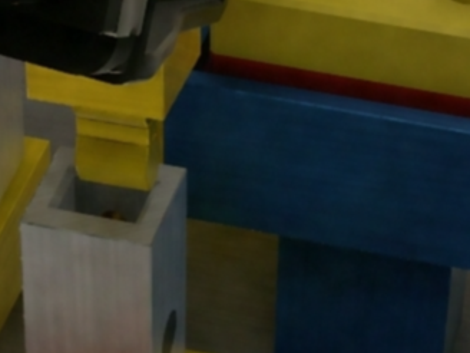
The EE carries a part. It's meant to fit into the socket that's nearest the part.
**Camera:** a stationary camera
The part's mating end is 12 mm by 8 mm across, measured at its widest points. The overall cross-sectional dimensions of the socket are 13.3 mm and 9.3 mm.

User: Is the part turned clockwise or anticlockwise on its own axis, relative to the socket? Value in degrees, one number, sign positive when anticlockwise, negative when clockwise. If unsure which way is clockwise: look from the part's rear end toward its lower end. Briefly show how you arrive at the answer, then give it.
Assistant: Across its lower end, its midline runs from x=83, y=173 to x=154, y=185
Matched to the socket, that would run from x=82, y=173 to x=154, y=184
So it's rolled about 1° clockwise
Answer: -1

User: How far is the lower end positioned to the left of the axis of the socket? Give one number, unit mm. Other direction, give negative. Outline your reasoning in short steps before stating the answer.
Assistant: Lower end at x=118, y=179, socket at x=104, y=194
Gap along the axis ≈ 3.1 mm
Pushed straight in, it lands at x=118, y=194
Its miss has a component of 14.6 px to the right
Scale that way ≈ 6.2 px/mm
Offset = 14.6 / 6.2 = 2.4 mm
Answer: -2.4

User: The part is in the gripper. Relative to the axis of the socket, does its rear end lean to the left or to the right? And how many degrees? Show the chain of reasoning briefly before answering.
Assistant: Lower end at x=118, y=179
10 mm back along its center line: x=116, y=127
If it were straight, that would be at x=117, y=129
The difference has a component of 0.9 px to the left
At about 6.33 px/mm, that's 0.9 / 6.33 = 0.1 mm
Its rear end leans asin(0.1 / 10) = 1° that way, so its lower end points to the right
Answer: 1 degree left
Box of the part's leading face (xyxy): [77, 164, 159, 194]
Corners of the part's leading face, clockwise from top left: x=88, y=164, x=159, y=175, x=149, y=194, x=77, y=182
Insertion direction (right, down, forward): [-0.04, 0.76, 0.65]
